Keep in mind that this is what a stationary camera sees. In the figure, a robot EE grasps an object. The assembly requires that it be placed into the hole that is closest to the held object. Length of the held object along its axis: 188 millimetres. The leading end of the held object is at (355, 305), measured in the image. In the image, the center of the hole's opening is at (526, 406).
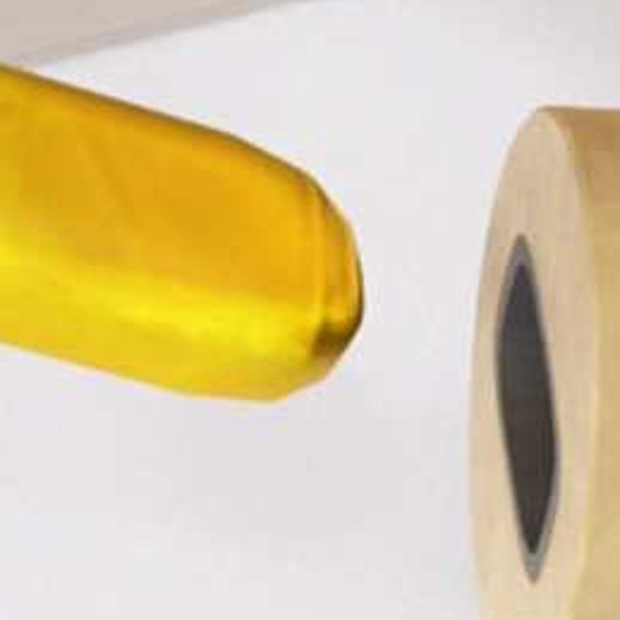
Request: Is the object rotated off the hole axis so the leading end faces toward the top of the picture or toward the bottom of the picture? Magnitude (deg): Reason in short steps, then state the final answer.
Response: Leading end at (355, 305)
30 mm back along its center line: (60, 220)
If it were straight, that would be at (41, 292)
The difference has a component of 72.1 px toward the top of the picture
At about 10.64 px/mm, that's 72.1 / 10.64 = 6.8 mm
Its tail end leans asin(6.8 / 30) = 13° that way, so its leading end points toward the bottom of the picture
Answer: Down, 13°
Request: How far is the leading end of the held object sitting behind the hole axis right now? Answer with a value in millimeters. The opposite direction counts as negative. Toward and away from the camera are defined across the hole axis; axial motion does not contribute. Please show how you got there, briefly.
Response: Leading end at (355, 305), hole at (526, 406)
Gap along the axis ≈ 18.0 mm
Pushed straight in, it lands at (539, 312)
Its miss has a component of 10.1 px toward the viewer
Scale that way ≈ 2.11 px/mm
Offset = 10.1 / 2.11 = 4.8 mm
Answer: -4.8
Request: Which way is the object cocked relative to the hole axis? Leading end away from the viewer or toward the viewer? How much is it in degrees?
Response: Away, 8°
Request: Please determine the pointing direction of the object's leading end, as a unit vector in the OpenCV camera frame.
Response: [0.88, 0.25, 0.40]
